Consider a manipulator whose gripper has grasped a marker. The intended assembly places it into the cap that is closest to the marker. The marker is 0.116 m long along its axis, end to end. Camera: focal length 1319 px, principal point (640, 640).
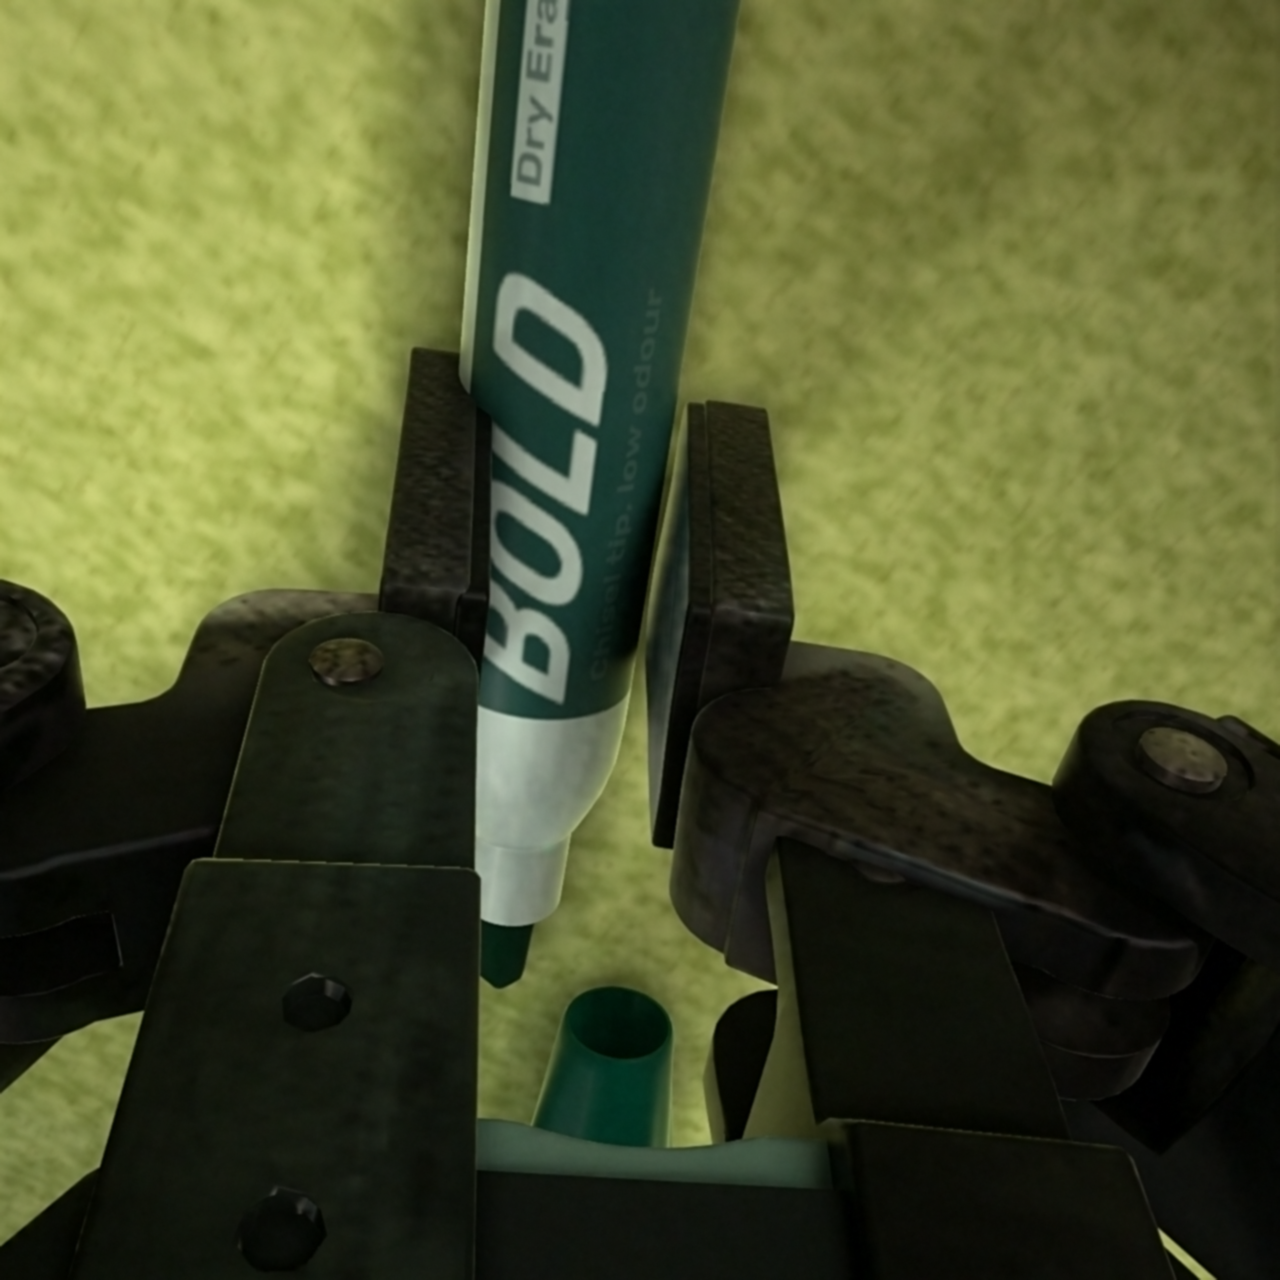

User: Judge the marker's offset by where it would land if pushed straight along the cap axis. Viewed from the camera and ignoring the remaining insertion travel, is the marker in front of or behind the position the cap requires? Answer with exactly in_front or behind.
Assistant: in_front
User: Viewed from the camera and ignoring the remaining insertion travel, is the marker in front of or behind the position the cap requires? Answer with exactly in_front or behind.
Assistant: in_front
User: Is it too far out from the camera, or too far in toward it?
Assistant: Too far in toward the camera, 5.8 mm.
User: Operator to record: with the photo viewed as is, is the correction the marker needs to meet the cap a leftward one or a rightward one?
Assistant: Rightward
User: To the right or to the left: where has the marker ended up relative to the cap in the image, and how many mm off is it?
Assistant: To the left, 13.2 mm
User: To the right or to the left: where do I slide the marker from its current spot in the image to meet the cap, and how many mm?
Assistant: To the right, 13.2 mm
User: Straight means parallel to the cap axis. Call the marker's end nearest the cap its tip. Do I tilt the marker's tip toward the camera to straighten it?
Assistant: Yes.
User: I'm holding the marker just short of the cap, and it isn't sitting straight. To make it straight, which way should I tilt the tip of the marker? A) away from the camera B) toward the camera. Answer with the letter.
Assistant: B
